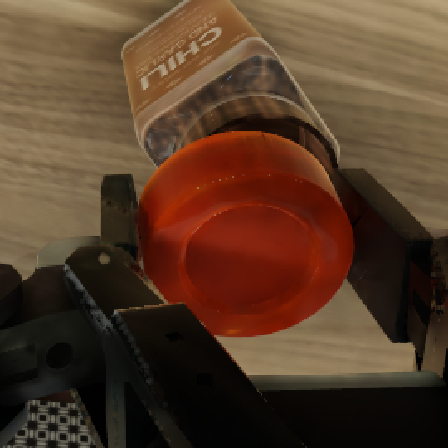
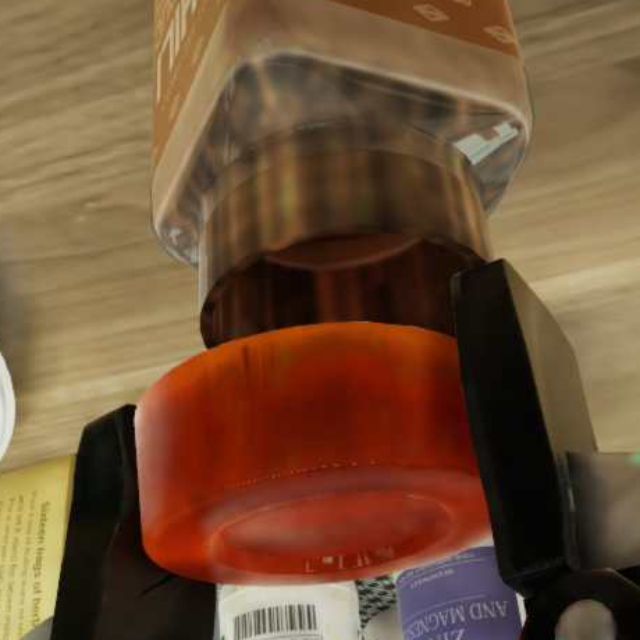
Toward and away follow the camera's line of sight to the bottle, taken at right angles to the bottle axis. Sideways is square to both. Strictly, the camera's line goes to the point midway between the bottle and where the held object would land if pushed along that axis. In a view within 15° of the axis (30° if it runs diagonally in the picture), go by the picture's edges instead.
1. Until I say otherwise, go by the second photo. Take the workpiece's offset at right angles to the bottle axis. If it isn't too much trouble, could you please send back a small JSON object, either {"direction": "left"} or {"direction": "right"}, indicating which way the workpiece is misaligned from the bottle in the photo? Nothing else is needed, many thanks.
{"direction": "left"}
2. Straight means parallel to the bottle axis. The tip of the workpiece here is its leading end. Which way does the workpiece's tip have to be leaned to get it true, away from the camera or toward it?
Away
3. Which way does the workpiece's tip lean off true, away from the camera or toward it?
Toward
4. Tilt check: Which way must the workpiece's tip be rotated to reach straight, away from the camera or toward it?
The tip must be rotated 6° away from the camera.
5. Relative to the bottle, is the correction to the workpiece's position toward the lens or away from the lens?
Toward the lens
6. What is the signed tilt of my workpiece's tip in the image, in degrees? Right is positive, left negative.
-2°
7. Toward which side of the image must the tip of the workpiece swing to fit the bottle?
Right
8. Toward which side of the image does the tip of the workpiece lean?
Left
